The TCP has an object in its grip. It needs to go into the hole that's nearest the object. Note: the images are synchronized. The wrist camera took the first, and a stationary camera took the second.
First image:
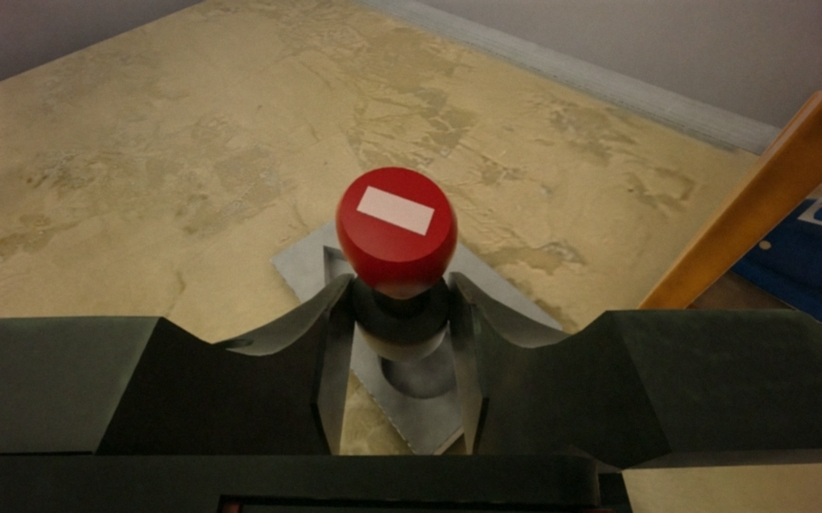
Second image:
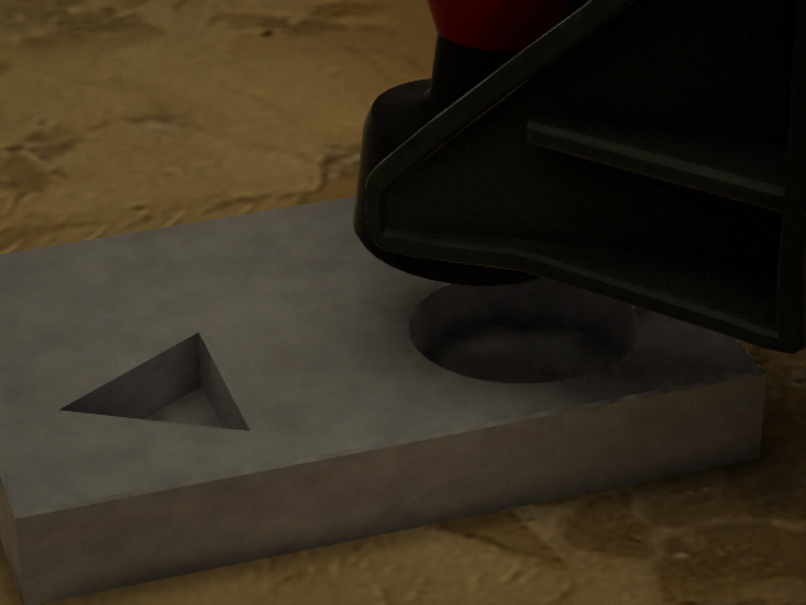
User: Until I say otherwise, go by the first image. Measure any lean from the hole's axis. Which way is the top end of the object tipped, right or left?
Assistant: It's tipped right.
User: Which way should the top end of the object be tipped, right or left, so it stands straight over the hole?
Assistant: It should be tipped left.
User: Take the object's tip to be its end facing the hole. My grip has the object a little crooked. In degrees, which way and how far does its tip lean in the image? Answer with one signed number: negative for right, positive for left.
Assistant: 3.1°
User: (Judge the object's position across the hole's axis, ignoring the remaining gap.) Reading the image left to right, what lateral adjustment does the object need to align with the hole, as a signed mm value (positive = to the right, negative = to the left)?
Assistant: +4.6 mm
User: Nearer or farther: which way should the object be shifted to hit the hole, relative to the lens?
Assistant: Nearer
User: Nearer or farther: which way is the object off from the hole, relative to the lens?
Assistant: Farther
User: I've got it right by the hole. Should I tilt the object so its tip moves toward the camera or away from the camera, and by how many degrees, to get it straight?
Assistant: Tip toward the camera, 5.4°
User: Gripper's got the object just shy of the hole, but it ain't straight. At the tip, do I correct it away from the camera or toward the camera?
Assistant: Toward
